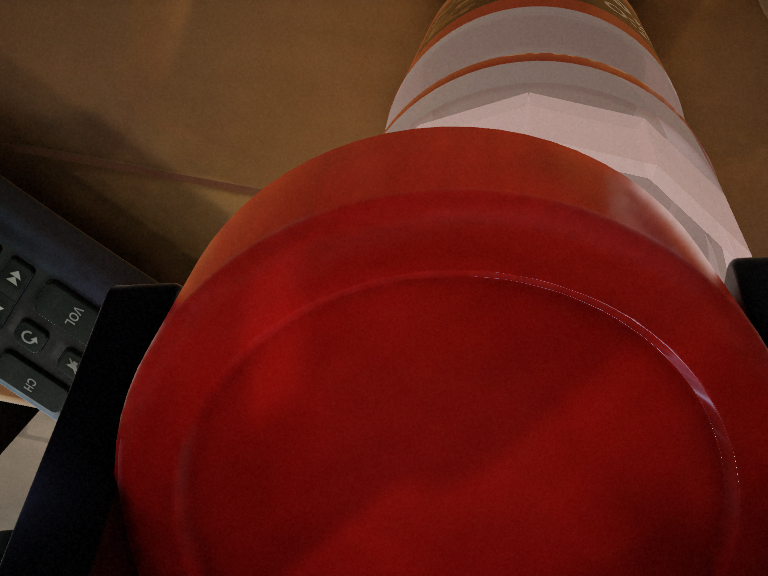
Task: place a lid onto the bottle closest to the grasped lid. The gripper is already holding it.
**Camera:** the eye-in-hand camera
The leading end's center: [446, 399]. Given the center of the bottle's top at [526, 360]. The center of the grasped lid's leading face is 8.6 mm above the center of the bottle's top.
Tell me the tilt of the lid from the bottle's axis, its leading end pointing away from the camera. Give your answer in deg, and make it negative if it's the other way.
3

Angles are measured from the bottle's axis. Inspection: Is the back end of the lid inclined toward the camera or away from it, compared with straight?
The back end is inclined 3° toward the camera.

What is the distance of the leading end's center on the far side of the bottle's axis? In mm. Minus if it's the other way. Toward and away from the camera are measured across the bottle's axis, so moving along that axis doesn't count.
0.5
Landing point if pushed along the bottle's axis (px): [454, 354]
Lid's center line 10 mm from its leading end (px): [447, 458]
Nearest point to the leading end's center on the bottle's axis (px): [524, 406]
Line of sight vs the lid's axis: 31°
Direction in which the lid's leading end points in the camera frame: [0.05, -0.41, 0.91]

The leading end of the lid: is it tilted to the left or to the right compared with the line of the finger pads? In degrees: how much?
3° left
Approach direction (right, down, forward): [0.17, -0.44, 0.88]

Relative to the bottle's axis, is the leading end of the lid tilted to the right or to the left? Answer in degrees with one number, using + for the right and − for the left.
-7
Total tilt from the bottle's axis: 7°
